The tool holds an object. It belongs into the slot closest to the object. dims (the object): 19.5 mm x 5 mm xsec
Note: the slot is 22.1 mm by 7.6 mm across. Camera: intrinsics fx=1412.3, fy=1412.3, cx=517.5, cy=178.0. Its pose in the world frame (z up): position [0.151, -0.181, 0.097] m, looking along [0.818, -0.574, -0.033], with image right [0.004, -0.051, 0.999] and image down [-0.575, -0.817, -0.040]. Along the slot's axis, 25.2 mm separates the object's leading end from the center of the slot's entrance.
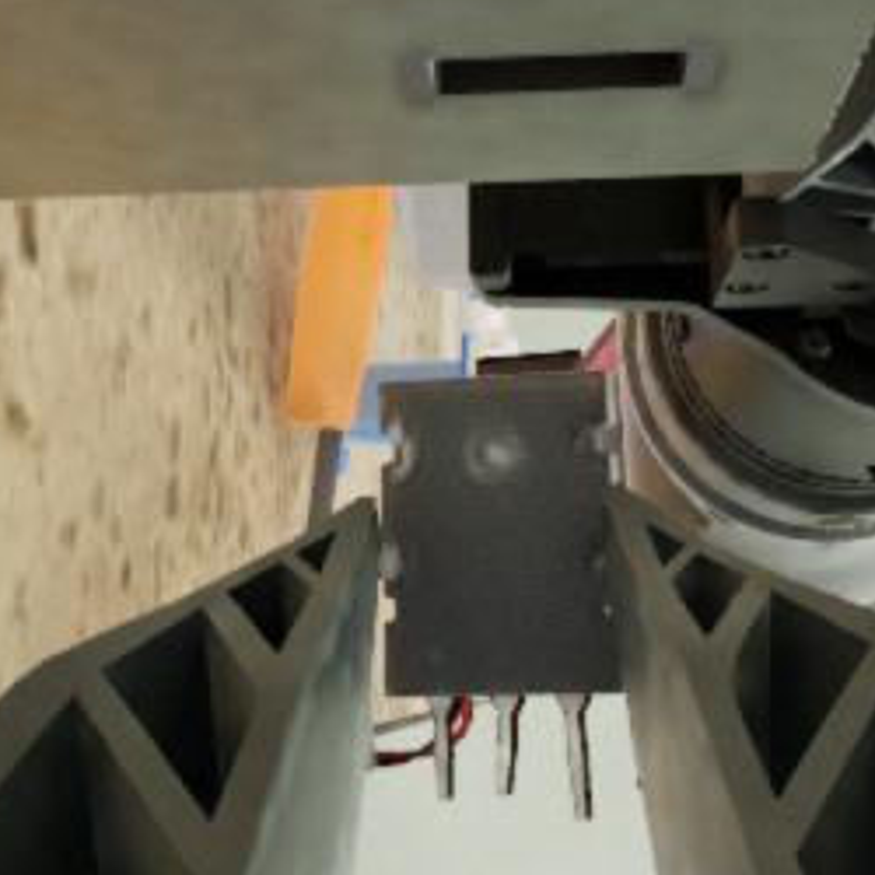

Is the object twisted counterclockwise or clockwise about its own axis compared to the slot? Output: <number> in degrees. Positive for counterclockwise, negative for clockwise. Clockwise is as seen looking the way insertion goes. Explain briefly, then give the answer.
Across its leading end, its midline runs from (385, 383) to (609, 371)
Matched to the slot, that would run from (382, 382) to (610, 372)
So it's rolled about 9° counterclockwise
=> 9
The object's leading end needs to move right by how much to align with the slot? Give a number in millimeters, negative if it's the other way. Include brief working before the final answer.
Leading end at (495, 377), slot at (558, 73)
Gap along the axis ≈ 25.2 mm
Pushed straight in, it lands at (490, 103)
Its miss has a component of 69.1 px left
Scale that way ≈ 11.23 px/mm
Offset = 69.1 / 11.23 = 6.2 mm
=> 6.2
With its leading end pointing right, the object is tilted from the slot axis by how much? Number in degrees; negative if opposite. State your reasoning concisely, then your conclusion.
Leading end at (495, 377)
30 mm back along its center line: (510, 750)
If it were straight, that would be at (504, 756)
The difference has a component of 4.9 px right
At about 12.56 px/mm, that's 4.9 / 12.56 = 0.4 mm
Its tail end leans asin(0.4 / 30) = 1° that way, so its leading end points left
=> -1
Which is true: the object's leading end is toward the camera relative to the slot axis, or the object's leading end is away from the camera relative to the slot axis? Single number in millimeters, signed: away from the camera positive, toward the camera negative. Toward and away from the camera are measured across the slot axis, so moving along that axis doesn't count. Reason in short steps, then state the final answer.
Leading end at (495, 377), slot at (558, 73)
Gap along the axis ≈ 25.2 mm
Pushed straight in, it lands at (490, 103)
Its miss has a component of 27.9 px away from the camera
Scale that way ≈ 4.39 px/mm
Offset = 27.9 / 4.39 = 6.4 mm
=> 6.4
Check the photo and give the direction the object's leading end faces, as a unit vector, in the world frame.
[0.73, 0.68, -0.01]
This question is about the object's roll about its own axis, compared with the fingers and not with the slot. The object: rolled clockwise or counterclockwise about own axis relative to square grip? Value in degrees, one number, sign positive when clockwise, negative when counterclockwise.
-12
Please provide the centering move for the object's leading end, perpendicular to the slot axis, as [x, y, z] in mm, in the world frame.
[-3.6, 5.0, 6.3]
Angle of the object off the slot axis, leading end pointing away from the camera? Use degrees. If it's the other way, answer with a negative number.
-8
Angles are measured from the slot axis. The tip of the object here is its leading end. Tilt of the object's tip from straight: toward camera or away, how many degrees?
Toward, 8°
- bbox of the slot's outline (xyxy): [427, 50, 689, 95]
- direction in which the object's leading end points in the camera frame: [-0.04, -0.98, 0.20]
